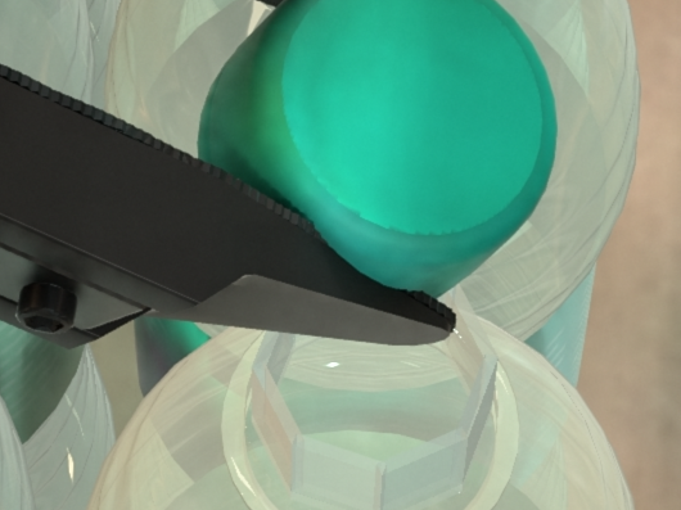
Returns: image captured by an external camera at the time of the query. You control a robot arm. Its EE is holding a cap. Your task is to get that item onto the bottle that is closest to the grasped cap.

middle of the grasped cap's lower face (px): [348, 165]
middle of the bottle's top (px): [374, 361]
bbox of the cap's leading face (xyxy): [195, 17, 498, 318]
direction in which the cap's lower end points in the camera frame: [-0.36, 0.30, 0.89]
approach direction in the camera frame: [-0.04, 0.42, 0.90]
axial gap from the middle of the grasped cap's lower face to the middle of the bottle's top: 37.0 mm
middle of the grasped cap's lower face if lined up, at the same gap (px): [386, 200]
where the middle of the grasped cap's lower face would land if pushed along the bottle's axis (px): [340, 328]
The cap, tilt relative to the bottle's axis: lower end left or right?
left
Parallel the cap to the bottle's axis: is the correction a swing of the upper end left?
yes
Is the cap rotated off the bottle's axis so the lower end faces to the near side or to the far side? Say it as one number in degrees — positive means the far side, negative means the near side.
6
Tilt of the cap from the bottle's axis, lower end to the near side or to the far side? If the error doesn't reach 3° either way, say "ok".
far side
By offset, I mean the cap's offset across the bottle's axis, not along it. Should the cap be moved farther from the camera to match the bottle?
No
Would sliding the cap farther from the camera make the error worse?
Yes
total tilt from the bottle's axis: 19°
